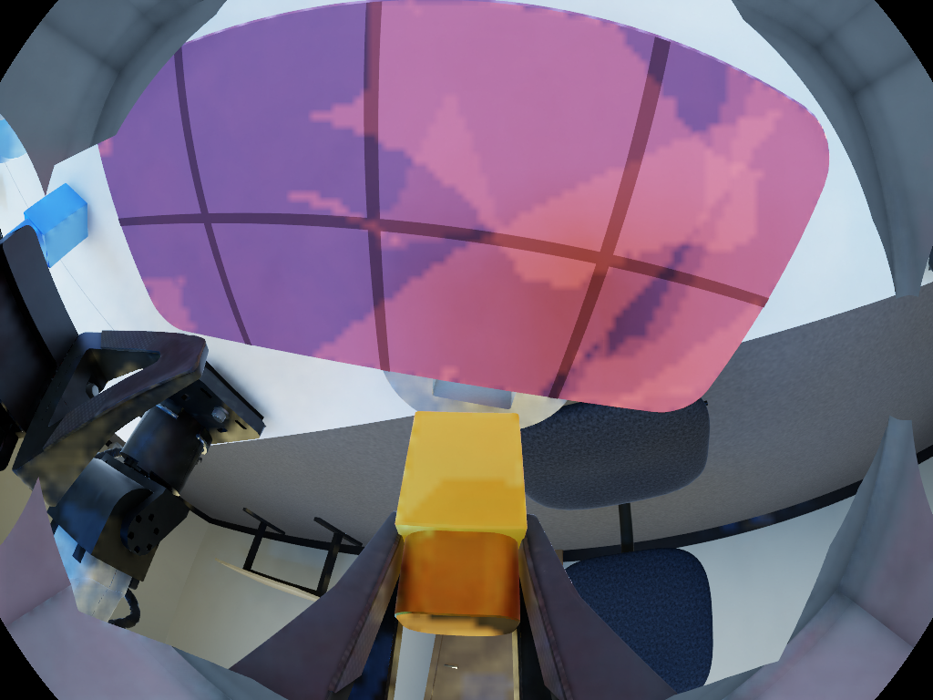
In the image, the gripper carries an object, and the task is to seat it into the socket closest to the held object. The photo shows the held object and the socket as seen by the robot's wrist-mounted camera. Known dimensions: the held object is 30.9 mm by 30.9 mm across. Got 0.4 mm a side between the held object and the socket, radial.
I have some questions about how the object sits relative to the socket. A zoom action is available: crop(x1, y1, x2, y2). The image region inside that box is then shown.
crop(260, 210, 750, 700)
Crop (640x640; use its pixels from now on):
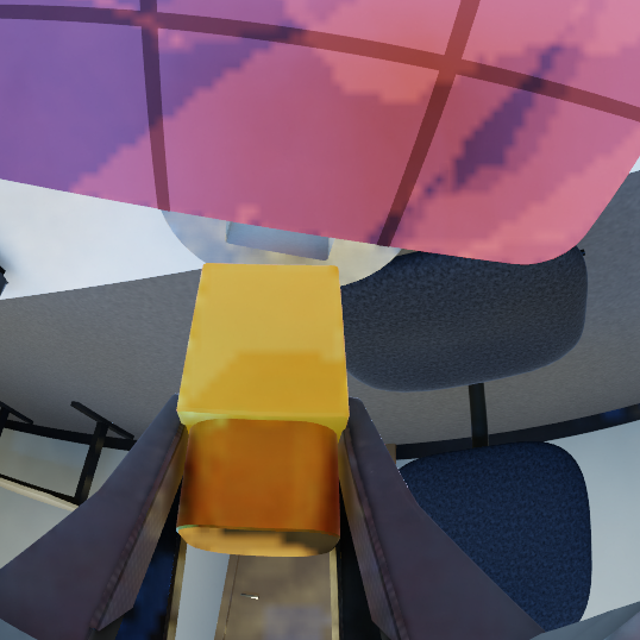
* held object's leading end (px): (271, 306)
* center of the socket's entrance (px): (282, 218)
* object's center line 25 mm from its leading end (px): (266, 395)
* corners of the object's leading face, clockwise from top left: (202, 261), (339, 264), (328, 342), (214, 339)
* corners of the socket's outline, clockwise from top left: (230, 166), (351, 188), (327, 261), (224, 242)
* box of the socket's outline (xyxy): [224, 166, 351, 261]
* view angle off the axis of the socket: 48 degrees
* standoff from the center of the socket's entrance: 27.6 mm
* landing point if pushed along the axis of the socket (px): (284, 223)
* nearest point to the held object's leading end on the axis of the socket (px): (268, 301)
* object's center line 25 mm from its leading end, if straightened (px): (255, 399)
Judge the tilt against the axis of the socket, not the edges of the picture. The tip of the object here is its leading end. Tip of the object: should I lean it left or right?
Right.
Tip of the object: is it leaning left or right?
Left.
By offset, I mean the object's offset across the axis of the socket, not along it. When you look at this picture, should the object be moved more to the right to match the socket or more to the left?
left
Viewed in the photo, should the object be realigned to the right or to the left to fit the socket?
Left
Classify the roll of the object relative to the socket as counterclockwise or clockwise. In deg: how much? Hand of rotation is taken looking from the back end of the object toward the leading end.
8 degrees counterclockwise
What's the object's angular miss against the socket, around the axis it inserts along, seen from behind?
8 degrees counterclockwise
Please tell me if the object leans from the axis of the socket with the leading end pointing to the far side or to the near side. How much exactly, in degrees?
7 degrees to the far side
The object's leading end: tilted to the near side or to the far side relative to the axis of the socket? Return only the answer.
far side
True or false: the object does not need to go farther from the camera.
True
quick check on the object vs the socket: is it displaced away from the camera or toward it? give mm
away from the camera, 2.2 mm
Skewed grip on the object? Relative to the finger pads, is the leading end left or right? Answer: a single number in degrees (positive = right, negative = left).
0
